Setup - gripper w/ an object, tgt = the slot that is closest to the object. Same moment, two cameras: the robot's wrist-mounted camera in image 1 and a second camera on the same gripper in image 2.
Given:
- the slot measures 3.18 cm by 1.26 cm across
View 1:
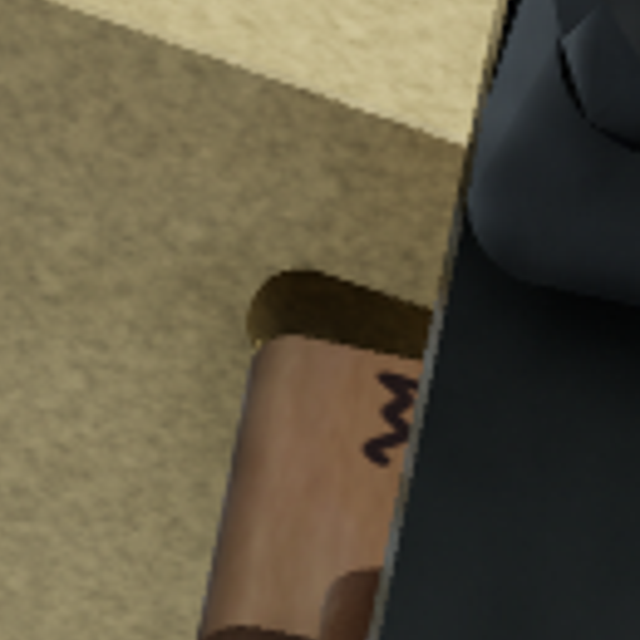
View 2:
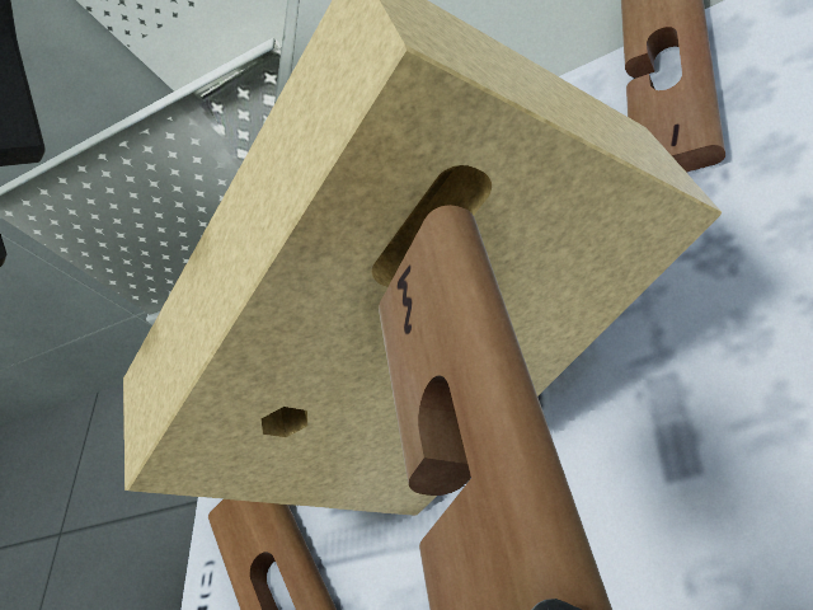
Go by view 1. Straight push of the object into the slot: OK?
Not yet. Swing the object's rear end 7.7° to the far side, pivoting on its leading end. Roll it 9.4° clockwise, as seen from its rear end. Shift the object 4.7 mm to the far side. Then guide it straight in.
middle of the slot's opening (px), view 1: [409, 354]
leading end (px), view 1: [404, 402]
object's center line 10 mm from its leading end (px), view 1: [397, 469]
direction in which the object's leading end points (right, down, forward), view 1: [0.08, -0.55, 0.83]
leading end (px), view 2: [425, 267]
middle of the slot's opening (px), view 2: [430, 231]
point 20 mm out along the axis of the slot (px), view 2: [462, 301]
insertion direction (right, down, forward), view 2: [-0.27, -0.70, 0.67]
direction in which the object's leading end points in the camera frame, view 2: [-0.14, -0.68, 0.72]
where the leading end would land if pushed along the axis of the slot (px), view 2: [408, 229]
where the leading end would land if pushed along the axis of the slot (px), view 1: [414, 318]
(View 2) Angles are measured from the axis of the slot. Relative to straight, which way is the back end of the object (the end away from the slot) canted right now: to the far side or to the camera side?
Camera side
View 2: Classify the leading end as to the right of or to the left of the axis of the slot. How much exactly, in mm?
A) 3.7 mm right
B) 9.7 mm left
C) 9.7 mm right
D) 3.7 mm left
D
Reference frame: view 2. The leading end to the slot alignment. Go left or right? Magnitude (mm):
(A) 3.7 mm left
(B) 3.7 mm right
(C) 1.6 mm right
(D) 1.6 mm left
B
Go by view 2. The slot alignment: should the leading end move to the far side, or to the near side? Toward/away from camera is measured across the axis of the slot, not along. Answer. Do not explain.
far side
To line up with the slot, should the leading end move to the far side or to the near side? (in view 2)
far side
